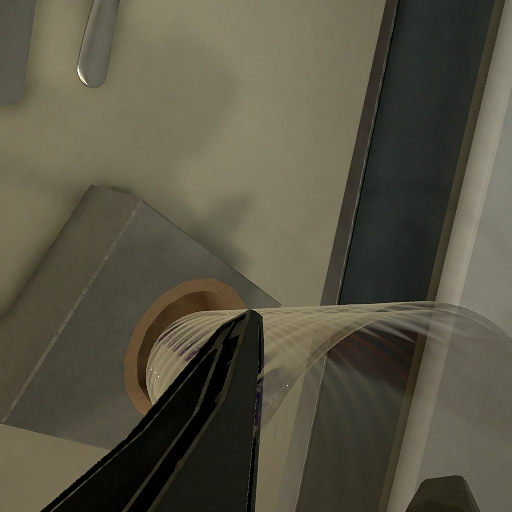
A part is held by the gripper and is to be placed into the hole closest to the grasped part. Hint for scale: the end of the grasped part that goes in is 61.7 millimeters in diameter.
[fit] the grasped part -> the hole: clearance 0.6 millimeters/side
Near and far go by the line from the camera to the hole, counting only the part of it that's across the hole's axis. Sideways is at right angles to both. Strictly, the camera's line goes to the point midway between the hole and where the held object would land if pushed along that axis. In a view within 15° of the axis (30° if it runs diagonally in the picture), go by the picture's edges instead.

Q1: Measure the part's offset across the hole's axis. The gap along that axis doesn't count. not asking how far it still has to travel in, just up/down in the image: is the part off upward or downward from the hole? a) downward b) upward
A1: a
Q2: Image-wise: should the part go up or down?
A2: Up
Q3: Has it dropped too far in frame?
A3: Yes
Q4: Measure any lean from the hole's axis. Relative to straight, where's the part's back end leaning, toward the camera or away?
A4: It's leaning toward the camera.
